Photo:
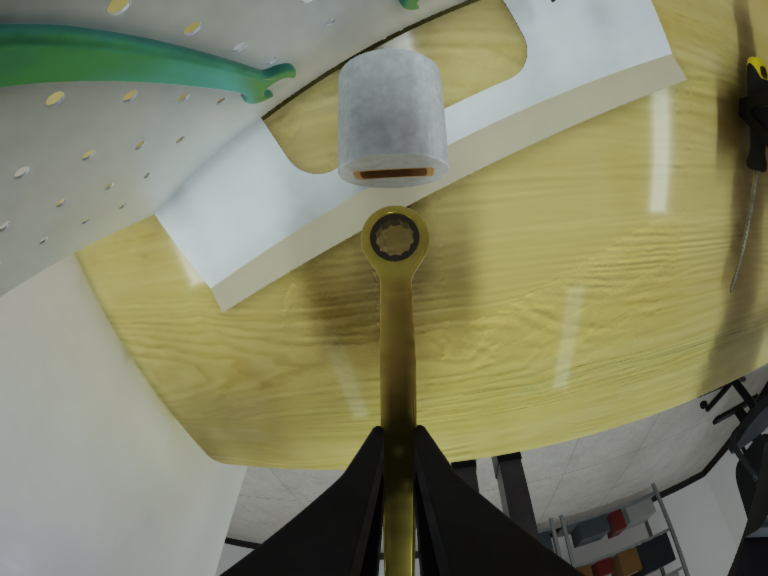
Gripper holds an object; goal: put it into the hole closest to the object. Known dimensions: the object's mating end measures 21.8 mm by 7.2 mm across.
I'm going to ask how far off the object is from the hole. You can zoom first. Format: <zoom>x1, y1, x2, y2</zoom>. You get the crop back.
<zoom>220, 130, 550, 460</zoom>
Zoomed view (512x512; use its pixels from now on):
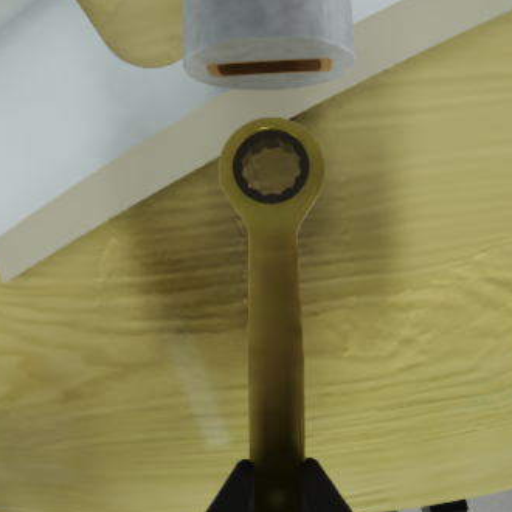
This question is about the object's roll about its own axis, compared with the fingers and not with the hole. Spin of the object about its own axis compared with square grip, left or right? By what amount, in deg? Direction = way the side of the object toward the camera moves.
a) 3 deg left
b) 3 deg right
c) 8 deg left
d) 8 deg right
a
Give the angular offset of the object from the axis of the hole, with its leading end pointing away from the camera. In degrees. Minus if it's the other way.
8
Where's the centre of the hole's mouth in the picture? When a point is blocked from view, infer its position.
x=269, y=67
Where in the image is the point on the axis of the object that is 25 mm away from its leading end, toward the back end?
x=273, y=237
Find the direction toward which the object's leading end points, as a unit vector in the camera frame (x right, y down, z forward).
[-0.02, -0.99, 0.12]
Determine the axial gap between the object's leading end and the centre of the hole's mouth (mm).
12.5
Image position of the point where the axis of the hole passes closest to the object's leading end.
x=271, y=122
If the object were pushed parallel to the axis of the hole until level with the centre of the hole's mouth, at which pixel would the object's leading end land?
x=268, y=65
